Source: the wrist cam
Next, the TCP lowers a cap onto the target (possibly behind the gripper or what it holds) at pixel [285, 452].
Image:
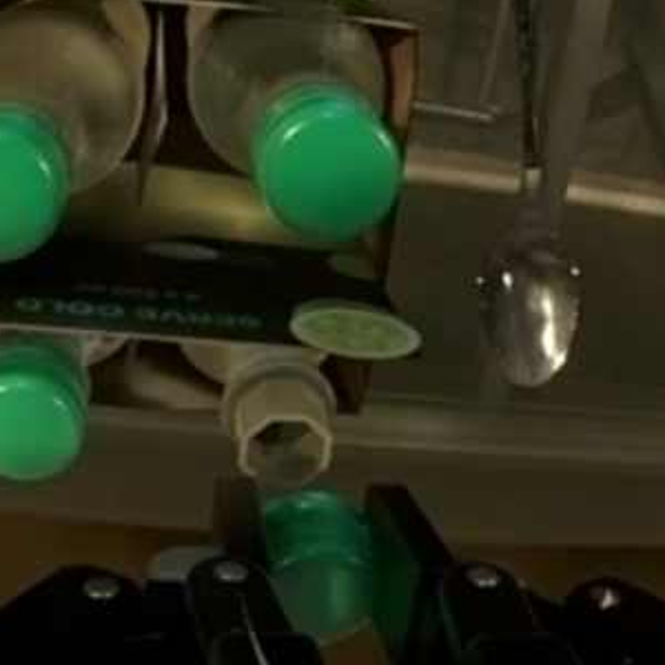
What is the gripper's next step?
Shift the cap 6.1 mm toward the camera. Then guide it straight on.
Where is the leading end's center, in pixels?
(303, 541)
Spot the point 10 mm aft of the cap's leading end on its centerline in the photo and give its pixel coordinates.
(309, 576)
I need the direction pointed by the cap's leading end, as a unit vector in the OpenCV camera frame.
[-0.01, -0.48, 0.88]
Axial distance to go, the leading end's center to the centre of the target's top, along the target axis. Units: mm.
20.9 mm
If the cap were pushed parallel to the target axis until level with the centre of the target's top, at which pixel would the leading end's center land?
(292, 474)
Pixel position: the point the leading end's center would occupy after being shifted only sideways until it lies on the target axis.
(296, 518)
